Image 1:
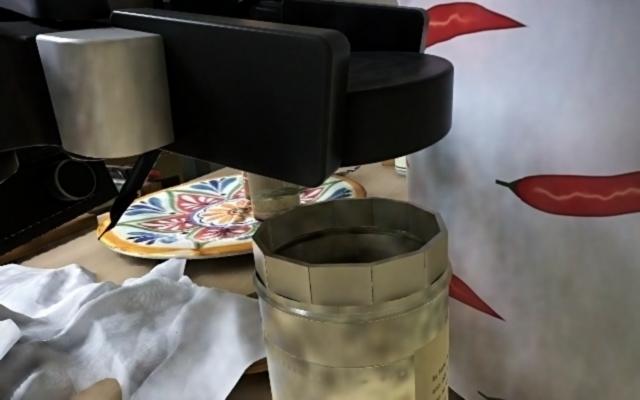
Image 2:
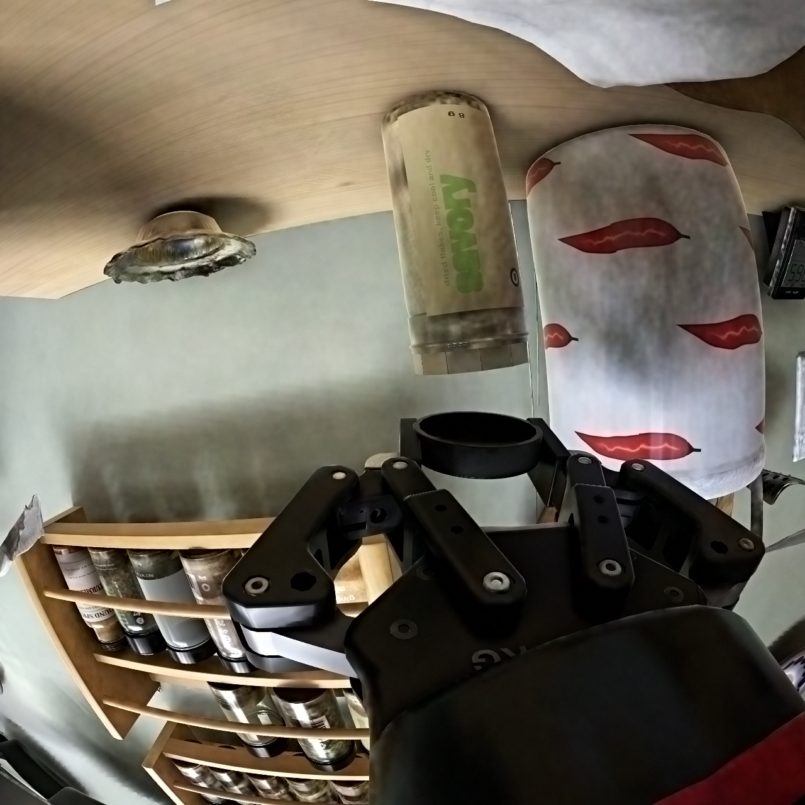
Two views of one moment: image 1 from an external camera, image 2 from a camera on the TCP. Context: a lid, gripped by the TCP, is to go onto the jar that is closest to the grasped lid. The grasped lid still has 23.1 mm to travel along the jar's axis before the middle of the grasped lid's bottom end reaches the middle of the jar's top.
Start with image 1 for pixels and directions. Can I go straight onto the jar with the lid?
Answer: No. Tilt the lid's rear end 9° further from the camera, pivoting on its leading end. Move the lid 0.0024 m to the right. Then guide it straight on.
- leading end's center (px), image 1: (329, 125)
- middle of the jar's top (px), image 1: (347, 225)
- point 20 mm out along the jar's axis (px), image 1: (341, 138)
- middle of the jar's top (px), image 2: (472, 366)
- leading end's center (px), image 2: (477, 426)
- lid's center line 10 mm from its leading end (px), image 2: (476, 451)
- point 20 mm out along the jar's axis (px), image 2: (478, 417)
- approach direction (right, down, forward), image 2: [-0.13, -0.98, -0.15]
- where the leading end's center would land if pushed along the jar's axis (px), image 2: (471, 367)
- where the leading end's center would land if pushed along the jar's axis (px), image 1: (337, 225)
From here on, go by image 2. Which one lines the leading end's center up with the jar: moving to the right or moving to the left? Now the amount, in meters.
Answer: right, 0.0004 m
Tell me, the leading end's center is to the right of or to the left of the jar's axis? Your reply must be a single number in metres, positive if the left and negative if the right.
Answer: 0.0004
